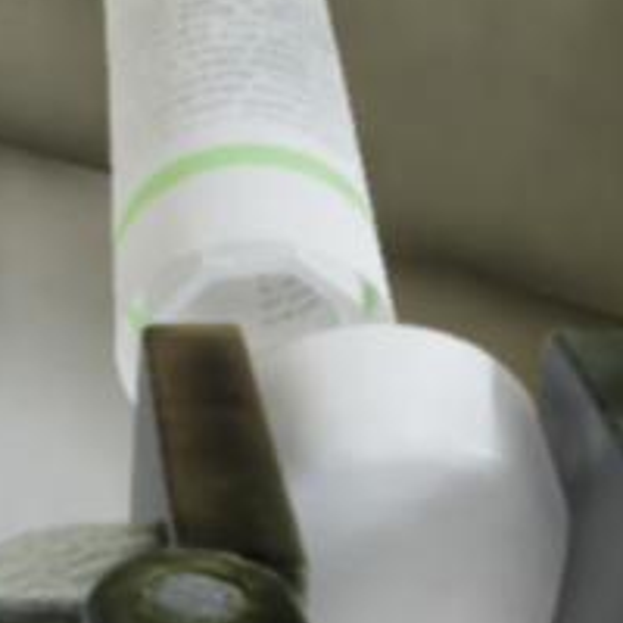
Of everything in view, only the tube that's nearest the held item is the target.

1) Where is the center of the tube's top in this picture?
[256, 351]
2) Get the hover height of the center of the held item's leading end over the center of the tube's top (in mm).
26.7
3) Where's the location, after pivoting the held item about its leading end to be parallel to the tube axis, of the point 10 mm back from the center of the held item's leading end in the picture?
[389, 545]
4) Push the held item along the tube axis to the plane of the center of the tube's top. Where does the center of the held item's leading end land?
[332, 261]
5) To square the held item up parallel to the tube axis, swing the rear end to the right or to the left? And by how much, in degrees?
1 deg left
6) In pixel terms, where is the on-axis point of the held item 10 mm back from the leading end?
[390, 543]
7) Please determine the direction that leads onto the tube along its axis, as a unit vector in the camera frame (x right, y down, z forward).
[0.06, -0.51, 0.86]
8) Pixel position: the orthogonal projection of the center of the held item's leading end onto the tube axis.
[285, 554]
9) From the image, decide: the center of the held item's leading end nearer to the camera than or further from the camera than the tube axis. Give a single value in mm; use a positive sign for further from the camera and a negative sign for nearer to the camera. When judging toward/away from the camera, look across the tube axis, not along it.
-7.9
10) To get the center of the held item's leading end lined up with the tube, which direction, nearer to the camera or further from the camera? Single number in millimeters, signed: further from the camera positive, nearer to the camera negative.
7.9
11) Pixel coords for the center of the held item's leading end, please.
[371, 457]
